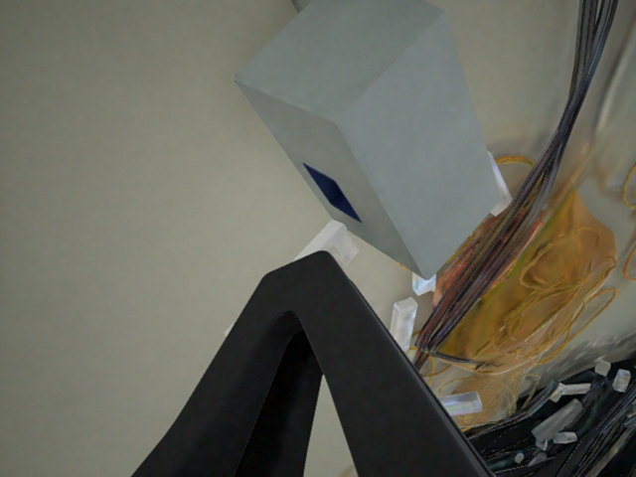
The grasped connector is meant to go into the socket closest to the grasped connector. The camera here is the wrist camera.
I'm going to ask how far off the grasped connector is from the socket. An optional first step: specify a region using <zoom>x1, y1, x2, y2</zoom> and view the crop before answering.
<zoom>260, 160, 430, 330</zoom>
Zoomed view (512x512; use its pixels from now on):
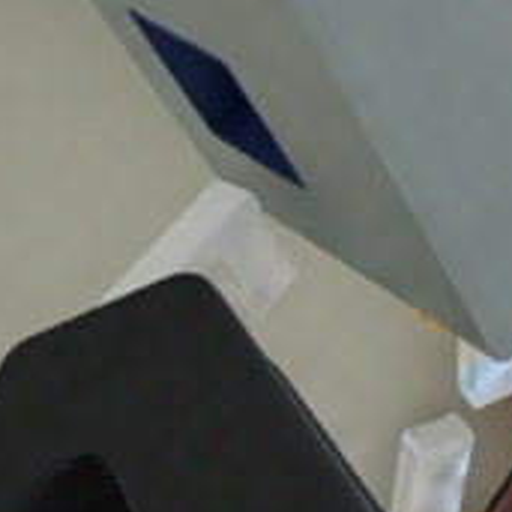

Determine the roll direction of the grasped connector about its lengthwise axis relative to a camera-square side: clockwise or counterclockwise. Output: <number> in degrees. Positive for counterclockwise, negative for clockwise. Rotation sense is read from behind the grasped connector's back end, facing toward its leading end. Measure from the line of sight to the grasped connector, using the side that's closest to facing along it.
-31
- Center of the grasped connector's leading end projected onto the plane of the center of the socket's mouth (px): (290, 194)
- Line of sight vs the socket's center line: 77°
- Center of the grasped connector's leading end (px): (264, 222)
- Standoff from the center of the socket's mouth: 3 mm
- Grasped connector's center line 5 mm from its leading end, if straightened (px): (214, 275)
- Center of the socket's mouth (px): (218, 101)
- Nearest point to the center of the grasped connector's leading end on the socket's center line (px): (191, 130)

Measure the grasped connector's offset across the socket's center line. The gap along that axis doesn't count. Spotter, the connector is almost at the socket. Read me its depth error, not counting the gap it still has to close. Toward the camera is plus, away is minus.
-5 mm

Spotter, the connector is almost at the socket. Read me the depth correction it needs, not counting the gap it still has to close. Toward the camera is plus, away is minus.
+5 mm
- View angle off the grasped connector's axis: 77°

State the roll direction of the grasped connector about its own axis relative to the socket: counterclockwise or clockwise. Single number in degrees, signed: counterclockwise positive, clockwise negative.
+16
